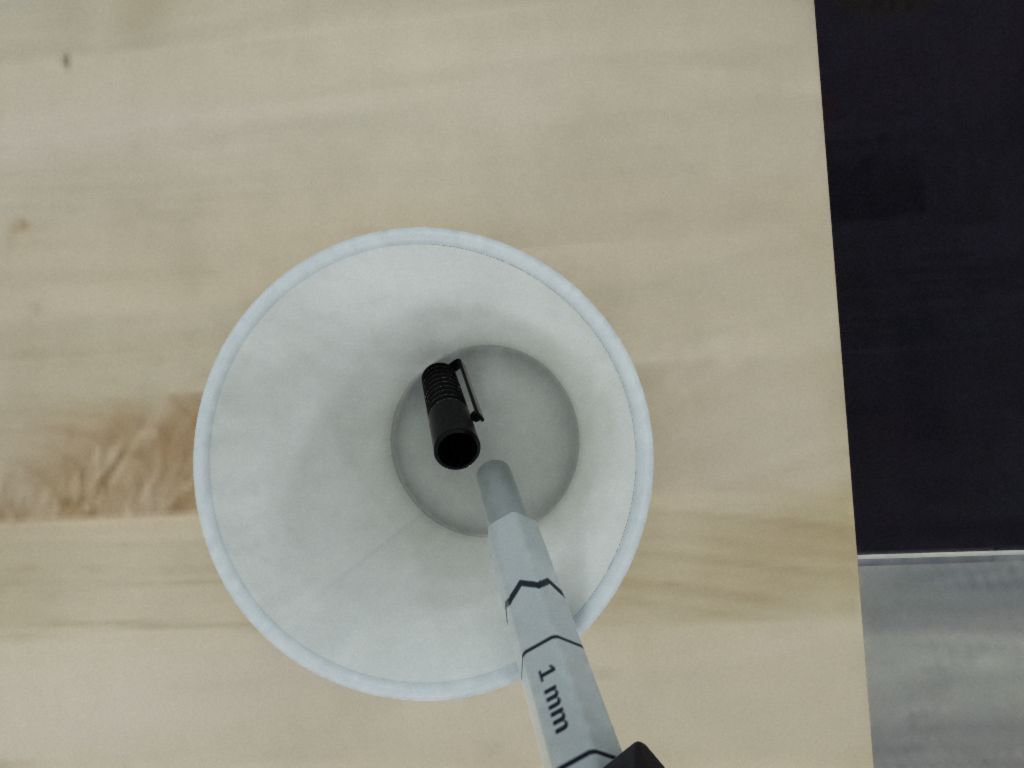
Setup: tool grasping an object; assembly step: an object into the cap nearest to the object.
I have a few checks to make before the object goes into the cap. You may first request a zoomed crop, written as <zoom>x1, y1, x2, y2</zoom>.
<zoom>400, 390, 580, 570</zoom>
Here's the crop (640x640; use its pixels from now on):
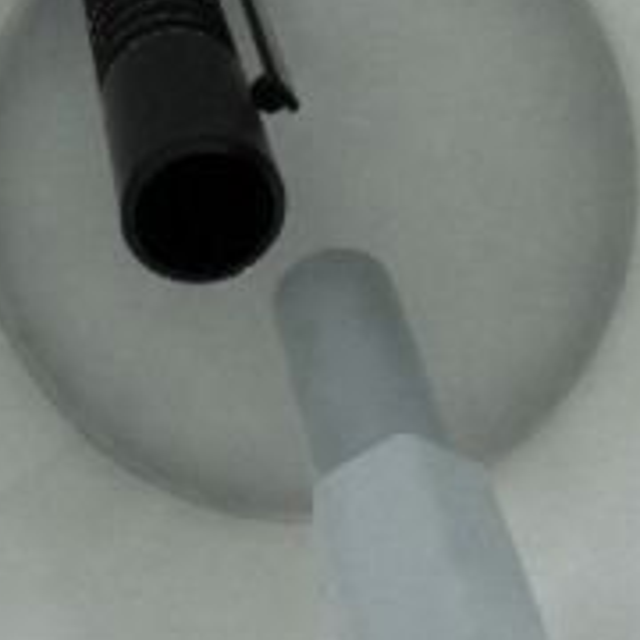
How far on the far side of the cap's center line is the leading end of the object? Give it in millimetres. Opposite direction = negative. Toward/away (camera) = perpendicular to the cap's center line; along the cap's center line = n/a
2.1
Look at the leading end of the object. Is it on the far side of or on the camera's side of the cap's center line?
Far side
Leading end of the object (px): (334, 305)
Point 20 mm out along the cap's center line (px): (243, 364)
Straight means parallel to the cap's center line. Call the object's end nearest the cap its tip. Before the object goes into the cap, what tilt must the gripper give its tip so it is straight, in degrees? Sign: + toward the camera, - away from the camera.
+4.3°
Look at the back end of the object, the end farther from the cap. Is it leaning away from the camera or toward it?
Toward it
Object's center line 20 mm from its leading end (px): (382, 458)
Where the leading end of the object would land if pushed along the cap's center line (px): (303, 209)
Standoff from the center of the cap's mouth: 13.4 mm
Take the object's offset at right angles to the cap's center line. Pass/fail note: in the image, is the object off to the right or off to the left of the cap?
Off to the right
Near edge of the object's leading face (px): (318, 250)
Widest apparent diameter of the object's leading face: 129 px
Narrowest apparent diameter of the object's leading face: 112 px
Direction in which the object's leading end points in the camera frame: [-0.17, -0.35, 0.92]
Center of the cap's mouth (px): (204, 213)
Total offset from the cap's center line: 7.3 mm
